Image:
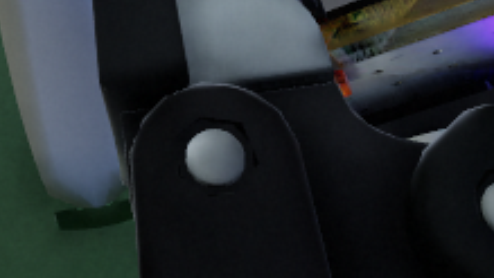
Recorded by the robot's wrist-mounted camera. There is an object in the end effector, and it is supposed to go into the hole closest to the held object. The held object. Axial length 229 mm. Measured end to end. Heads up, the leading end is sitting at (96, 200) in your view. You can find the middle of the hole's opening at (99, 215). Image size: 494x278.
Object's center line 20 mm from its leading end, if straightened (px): (92, 172)
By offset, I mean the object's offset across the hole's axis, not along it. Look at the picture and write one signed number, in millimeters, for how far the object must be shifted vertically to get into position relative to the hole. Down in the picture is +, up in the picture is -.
-1.2 mm
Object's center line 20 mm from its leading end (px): (81, 138)
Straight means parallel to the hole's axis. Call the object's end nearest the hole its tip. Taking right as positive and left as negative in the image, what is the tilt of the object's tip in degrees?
5°
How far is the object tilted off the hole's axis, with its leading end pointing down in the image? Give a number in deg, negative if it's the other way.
16
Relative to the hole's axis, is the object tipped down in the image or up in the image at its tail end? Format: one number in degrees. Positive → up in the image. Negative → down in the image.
16
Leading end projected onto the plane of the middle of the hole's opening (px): (98, 222)
